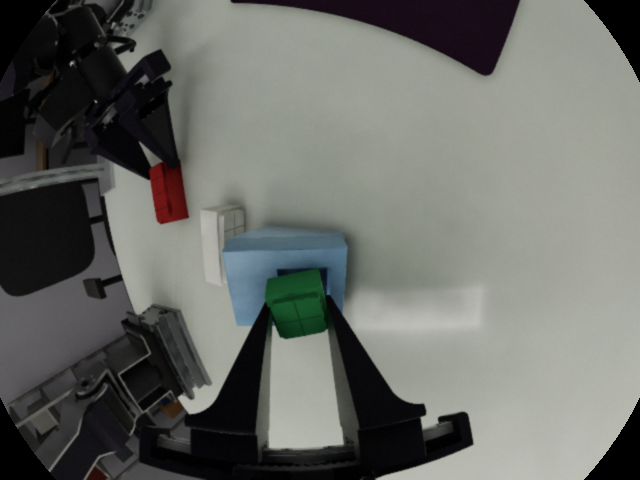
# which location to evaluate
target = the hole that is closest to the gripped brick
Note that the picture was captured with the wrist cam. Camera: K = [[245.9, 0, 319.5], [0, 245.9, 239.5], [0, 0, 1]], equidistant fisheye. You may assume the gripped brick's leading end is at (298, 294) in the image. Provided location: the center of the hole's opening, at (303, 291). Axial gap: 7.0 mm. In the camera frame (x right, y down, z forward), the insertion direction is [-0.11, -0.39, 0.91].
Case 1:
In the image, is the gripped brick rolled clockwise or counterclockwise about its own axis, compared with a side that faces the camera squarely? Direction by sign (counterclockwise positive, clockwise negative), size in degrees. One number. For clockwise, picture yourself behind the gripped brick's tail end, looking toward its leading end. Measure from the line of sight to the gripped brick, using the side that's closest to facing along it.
11
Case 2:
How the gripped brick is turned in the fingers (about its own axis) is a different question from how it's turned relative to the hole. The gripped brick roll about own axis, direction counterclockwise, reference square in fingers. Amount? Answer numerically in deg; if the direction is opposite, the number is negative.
13
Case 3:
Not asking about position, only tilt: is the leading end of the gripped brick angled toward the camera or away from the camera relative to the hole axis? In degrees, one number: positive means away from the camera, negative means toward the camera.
0
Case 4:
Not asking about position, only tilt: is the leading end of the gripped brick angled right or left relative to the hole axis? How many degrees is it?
0°
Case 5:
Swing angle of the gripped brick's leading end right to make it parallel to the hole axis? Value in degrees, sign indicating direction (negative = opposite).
0
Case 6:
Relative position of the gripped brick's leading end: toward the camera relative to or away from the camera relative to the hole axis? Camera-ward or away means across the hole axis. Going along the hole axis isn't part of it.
toward
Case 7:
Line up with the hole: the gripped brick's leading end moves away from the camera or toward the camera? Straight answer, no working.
away
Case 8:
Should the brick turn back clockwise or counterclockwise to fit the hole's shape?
clockwise
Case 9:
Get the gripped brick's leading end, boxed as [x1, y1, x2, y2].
[266, 268, 327, 317]
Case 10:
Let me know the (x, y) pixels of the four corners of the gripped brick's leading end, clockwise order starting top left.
(266, 278), (318, 268), (327, 308), (280, 317)
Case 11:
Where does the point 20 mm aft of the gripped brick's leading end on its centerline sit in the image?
(299, 315)
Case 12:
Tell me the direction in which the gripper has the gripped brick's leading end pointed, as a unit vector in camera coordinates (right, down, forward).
[-0.10, -0.39, 0.92]
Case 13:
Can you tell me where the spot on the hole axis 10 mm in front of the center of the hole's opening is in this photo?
(304, 300)
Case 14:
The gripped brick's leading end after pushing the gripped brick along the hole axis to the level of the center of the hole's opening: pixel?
(297, 288)
